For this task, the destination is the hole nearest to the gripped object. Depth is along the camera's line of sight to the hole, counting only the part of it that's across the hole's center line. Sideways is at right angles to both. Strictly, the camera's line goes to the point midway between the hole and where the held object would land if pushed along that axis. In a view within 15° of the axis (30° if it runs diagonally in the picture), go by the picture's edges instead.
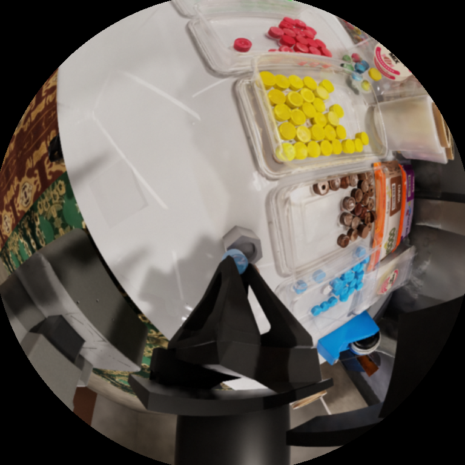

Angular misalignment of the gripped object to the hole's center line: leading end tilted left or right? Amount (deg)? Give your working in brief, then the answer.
Leading end at (232, 259)
10 mm back along its center line: (235, 264)
If it were straight, that would be at (234, 265)
The difference has a component of 1.1 px right
At about 1.26 px/mm, that's 1.1 / 1.26 = 0.9 mm
Its back end leans asin(0.9 / 10) = 5° that way, so its leading end points left
Answer: Left, 5°
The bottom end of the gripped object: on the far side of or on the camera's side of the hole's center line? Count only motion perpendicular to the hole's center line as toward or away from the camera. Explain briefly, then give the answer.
Leading end at (232, 259), hole at (245, 253)
Gap along the axis ≈ 10.1 mm
Pushed straight in, it lands at (230, 253)
Its miss has a component of 5.5 px towards the camera
Scale that way ≈ 0.96 px/mm
Offset = 5.5 / 0.96 = 5.7 mm
Answer: Camera's side
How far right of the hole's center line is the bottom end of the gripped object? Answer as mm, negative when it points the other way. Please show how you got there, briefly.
Leading end at (232, 259), hole at (245, 253)
Gap along the axis ≈ 10.1 mm
Pushed straight in, it lands at (230, 253)
Its miss has a component of 13.4 px left
Scale that way ≈ 1.11 px/mm
Offset = 13.4 / 1.11 = 12.1 mm
Answer: -12.1
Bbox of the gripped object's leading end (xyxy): [221, 248, 243, 269]
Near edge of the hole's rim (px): (240, 242)
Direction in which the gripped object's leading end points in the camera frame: [-0.25, -0.28, 0.93]
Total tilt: 5°
